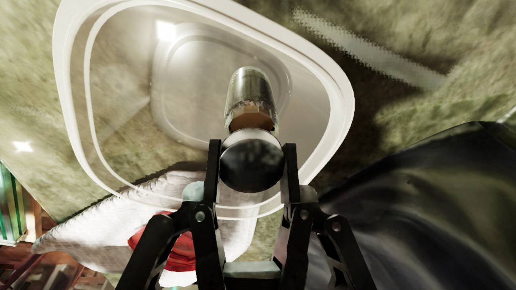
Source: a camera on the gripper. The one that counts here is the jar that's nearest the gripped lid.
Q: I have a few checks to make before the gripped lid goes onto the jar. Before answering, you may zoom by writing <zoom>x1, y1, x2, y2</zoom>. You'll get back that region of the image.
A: <zoom>180, 80, 300, 200</zoom>
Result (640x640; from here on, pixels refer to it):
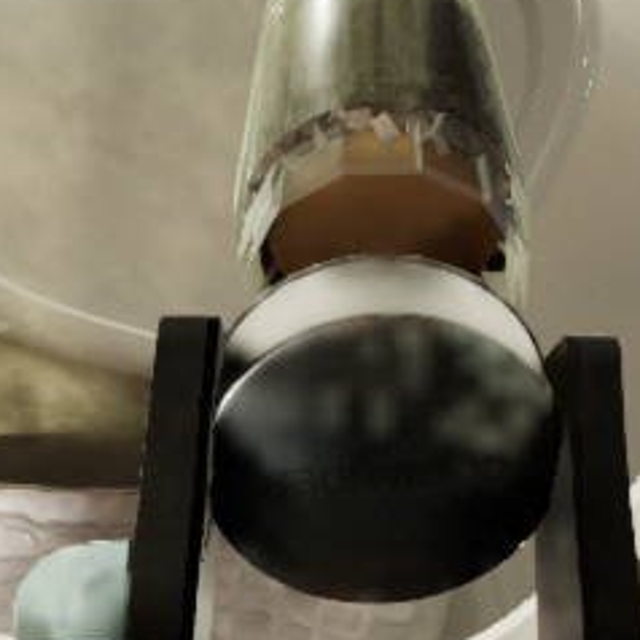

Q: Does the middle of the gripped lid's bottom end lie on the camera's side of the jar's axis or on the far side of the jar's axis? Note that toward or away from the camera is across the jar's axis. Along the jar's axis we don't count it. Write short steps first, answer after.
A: Leading end at [378, 406], jar at [385, 290]
Gap along the axis ≈ 7.9 mm
Pushed straight on, it lands at [377, 366]
Its miss has a component of 75.7 px away from the camera
Scale that way ≈ 5.88 px/mm
Offset = 75.7 / 5.88 = 12.9 mm
So: far side

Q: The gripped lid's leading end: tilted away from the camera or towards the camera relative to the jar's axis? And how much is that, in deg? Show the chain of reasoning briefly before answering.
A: Leading end at [378, 406]
10 mm back along its center line: [382, 451]
If it were straight, that would be at [380, 461]
The difference has a component of 9.0 px towards the camera
At about 5.7 px/mm, that's 9.0 / 5.7 = 1.6 mm
Its tail end leans asin(1.6 / 10) = 9° that way, so its leading end points away from the camera
So: away, 9 deg

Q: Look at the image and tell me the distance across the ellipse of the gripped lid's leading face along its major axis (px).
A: 342 px

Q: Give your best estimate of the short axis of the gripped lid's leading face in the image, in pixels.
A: 285 px

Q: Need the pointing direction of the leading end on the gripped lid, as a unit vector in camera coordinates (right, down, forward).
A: [-0.08, -0.51, 0.86]

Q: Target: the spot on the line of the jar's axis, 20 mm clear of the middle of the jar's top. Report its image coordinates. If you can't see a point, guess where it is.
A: [390, 395]

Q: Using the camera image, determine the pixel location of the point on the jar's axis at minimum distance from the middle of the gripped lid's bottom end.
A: [387, 328]

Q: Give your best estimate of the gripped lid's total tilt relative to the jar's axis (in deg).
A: 9 deg
